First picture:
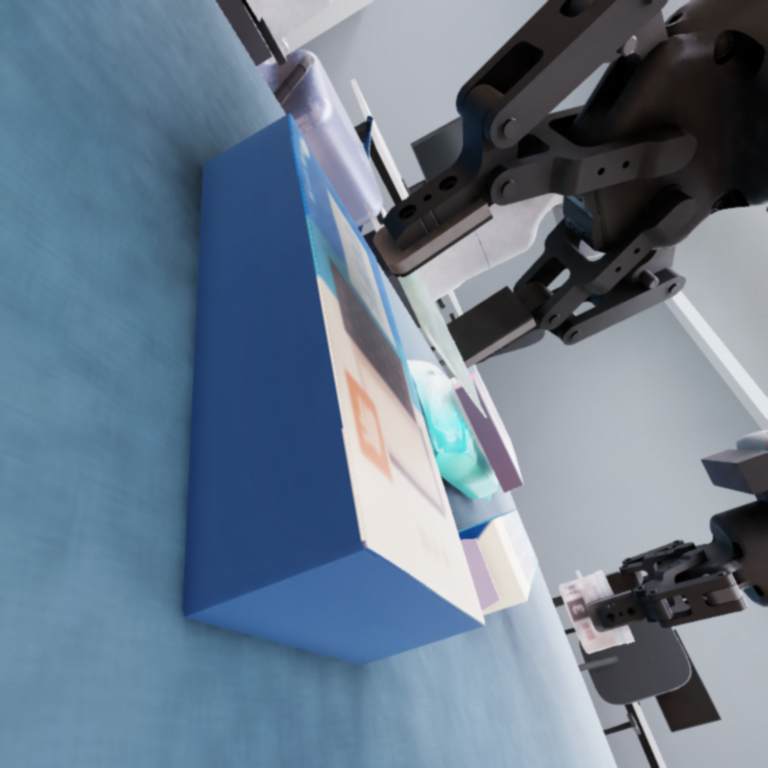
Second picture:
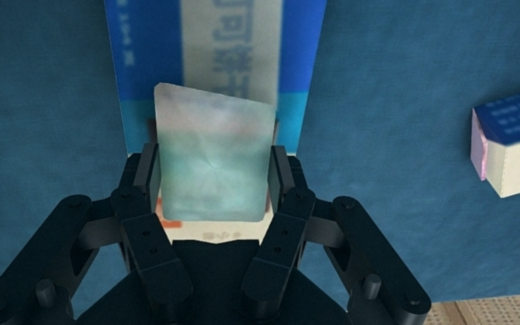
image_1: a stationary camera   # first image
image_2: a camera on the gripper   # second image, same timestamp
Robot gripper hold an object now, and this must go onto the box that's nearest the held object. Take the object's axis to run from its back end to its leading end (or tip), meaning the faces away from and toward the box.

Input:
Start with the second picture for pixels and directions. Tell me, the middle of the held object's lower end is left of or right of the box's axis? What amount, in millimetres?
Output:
Left, 0.8 mm
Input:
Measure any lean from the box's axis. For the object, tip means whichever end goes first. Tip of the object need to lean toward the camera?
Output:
Yes
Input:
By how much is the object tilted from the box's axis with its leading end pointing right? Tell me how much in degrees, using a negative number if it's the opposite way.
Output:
3.1
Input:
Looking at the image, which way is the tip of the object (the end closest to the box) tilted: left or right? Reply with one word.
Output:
right
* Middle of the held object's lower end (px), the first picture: [421, 309]
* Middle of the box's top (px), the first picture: [375, 331]
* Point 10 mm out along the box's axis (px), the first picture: [397, 320]
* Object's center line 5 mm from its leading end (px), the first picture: [432, 302]
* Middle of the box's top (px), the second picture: [215, 133]
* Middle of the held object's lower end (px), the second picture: [215, 160]
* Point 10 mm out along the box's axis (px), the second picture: [216, 145]
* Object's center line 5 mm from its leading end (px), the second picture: [215, 166]
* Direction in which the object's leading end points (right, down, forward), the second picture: [-0.07, -0.61, 0.79]
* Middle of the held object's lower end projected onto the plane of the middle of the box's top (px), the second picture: [214, 134]
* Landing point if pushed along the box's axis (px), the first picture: [374, 331]
